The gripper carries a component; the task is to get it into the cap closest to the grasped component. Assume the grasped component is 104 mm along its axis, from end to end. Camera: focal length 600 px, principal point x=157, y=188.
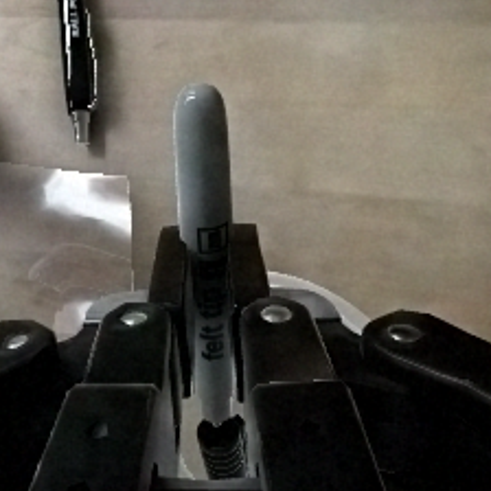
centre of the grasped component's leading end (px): x=216, y=424
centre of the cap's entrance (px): x=217, y=430
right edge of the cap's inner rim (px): x=236, y=426
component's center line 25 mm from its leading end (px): x=213, y=366
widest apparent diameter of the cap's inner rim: 38 px
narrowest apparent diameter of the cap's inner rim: 33 px
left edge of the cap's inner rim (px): x=199, y=434
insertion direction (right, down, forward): [0.19, 0.83, 0.53]
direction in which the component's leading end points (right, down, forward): [0.09, 0.83, 0.56]
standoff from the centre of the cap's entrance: 0.003 m
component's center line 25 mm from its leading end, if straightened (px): x=203, y=365
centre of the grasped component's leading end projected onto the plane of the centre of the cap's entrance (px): x=218, y=430

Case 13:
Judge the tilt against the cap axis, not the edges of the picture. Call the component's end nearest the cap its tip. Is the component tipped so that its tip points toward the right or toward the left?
Its tip points toward the left.

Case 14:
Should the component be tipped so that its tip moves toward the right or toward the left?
Its tip should move toward the right.

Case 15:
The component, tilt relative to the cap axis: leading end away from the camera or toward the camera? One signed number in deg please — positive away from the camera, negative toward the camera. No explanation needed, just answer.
2

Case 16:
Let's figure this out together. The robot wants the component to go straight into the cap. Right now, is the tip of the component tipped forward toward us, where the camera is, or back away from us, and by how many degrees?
Back away from us, 2 degrees.
